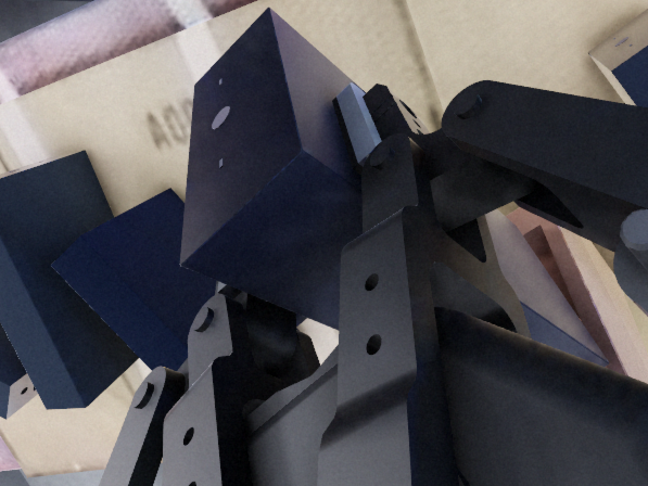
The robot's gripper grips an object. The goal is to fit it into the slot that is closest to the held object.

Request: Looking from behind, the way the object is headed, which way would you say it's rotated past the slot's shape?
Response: Counterclockwise.

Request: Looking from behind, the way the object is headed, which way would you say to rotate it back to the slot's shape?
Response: Clockwise.

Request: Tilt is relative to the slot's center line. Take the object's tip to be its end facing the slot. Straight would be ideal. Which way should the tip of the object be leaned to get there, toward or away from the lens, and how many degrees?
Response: Toward the lens, 7.4°

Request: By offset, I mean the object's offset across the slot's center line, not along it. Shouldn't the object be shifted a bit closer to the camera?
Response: No

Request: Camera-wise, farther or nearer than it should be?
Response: Nearer

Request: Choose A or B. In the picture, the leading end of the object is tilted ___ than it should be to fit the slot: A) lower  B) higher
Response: B

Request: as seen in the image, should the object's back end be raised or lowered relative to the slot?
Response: it should be raised.

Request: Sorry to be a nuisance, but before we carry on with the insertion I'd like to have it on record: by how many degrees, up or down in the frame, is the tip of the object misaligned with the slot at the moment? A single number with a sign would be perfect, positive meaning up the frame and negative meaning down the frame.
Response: +1.7°
